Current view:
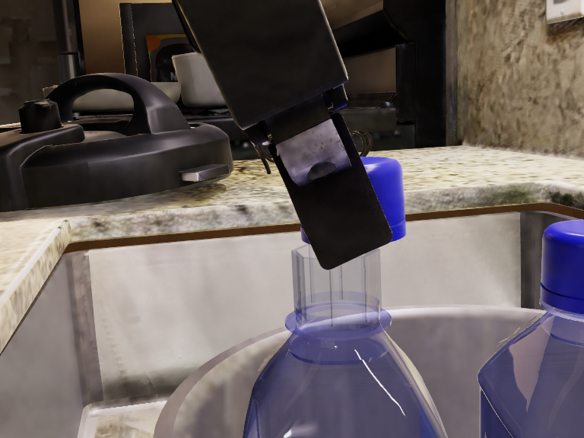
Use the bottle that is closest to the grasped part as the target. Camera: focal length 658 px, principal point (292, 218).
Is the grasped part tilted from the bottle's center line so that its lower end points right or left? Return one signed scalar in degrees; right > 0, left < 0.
1
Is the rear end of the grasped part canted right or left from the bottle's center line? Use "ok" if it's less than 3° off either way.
ok
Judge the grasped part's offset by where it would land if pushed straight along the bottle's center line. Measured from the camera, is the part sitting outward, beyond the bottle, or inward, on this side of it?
Outward
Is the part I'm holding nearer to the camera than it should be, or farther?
It's farther than it should be.
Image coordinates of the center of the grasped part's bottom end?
(353, 235)
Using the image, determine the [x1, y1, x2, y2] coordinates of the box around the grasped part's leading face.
[301, 224, 405, 247]
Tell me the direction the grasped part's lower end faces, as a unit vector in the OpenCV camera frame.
[0.07, 0.98, 0.18]
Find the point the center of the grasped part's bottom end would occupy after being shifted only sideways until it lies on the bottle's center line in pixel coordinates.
(334, 240)
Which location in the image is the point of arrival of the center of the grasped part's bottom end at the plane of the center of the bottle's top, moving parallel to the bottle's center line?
(353, 244)
